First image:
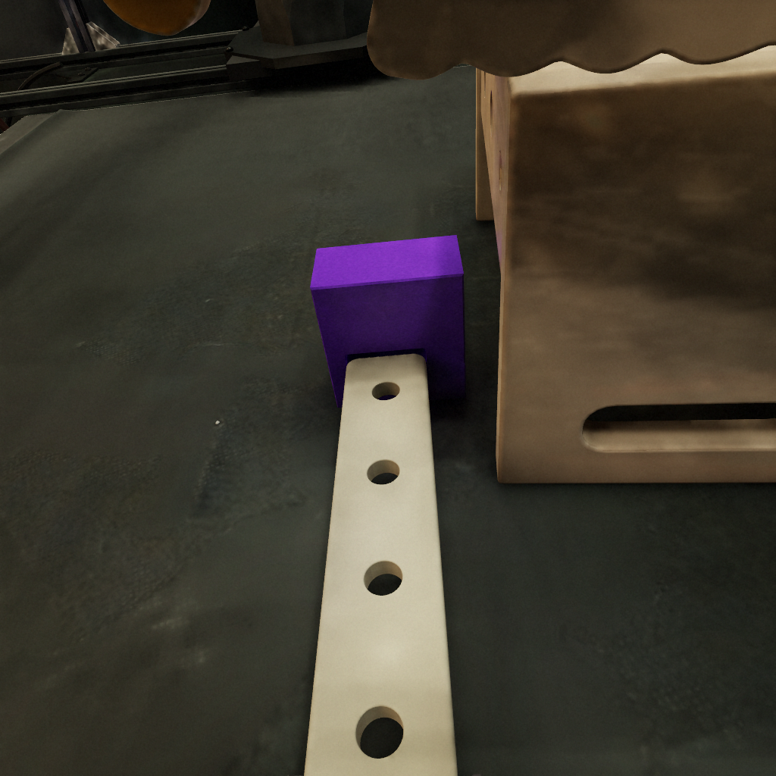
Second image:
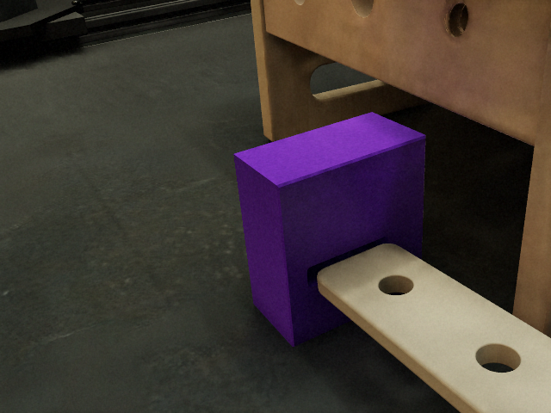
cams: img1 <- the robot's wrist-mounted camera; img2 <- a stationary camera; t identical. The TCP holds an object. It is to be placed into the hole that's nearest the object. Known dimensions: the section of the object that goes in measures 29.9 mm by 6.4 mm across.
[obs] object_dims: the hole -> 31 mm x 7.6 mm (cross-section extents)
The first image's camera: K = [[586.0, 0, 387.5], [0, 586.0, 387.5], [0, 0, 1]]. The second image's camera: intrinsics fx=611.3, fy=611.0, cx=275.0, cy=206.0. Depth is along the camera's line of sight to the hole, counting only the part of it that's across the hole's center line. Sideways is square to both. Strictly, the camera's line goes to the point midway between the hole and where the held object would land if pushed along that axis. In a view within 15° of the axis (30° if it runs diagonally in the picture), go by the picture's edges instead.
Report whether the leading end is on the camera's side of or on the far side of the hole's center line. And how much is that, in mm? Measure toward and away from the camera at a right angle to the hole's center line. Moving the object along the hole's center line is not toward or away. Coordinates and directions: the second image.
0 mm

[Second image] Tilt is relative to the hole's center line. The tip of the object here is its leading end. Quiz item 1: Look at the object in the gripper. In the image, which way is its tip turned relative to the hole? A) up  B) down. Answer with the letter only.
B

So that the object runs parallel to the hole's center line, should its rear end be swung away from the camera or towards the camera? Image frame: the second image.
away

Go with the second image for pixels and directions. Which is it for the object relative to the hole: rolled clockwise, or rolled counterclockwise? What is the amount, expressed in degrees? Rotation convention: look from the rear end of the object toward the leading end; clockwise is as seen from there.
counterclockwise, 1 deg
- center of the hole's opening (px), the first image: (385,358)
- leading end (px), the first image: (385,361)
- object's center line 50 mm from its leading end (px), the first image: (384,456)
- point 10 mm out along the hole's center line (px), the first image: (385,376)
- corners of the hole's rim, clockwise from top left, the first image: (343,354), (425,347), (426,363), (346,369)
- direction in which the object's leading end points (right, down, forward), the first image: [0.01, -0.64, 0.77]
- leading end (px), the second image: (351,263)
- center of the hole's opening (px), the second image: (349,261)
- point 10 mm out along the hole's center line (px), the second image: (368,276)
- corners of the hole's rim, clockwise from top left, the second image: (306,268), (388,235), (388,254), (308,288)
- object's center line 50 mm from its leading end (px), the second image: (468,347)
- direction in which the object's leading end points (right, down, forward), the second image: [-0.48, -0.34, 0.81]
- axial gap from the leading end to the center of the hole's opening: 1 mm
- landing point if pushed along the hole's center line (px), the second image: (349,262)
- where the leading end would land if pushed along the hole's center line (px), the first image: (385,359)
